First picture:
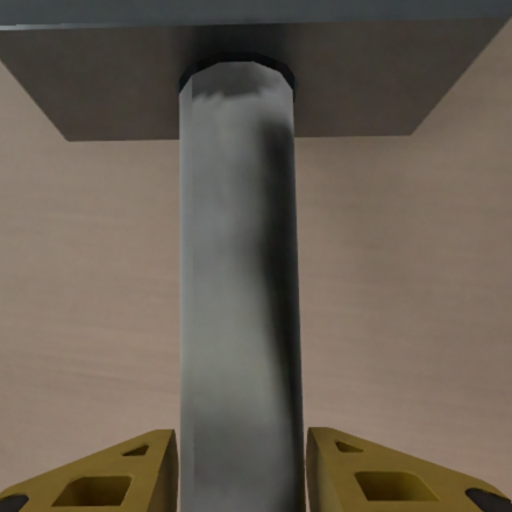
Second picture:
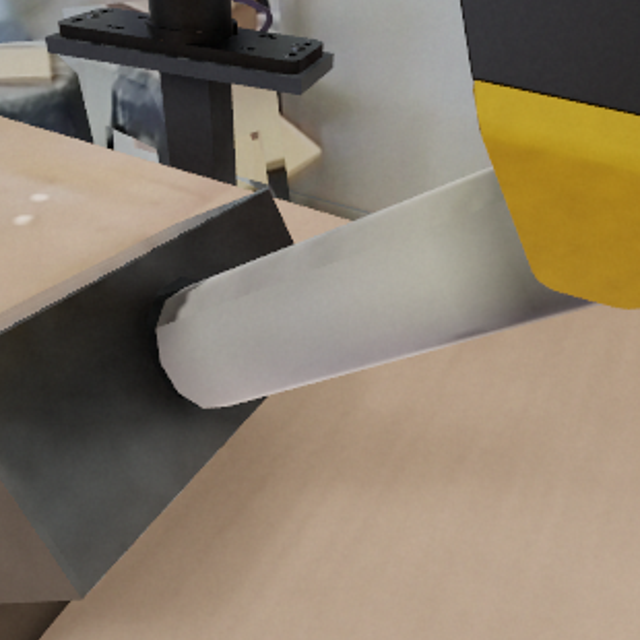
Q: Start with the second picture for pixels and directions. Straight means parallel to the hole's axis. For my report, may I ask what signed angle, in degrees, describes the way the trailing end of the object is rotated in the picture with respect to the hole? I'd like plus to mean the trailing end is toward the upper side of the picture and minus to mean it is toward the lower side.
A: +2.4°
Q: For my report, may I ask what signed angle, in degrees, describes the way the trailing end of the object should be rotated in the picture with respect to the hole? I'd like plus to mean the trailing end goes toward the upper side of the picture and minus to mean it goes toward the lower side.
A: -2.4°
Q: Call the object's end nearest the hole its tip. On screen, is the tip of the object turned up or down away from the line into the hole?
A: down
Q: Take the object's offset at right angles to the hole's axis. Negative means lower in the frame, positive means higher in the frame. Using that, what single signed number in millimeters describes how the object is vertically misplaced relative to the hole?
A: -1.6 mm
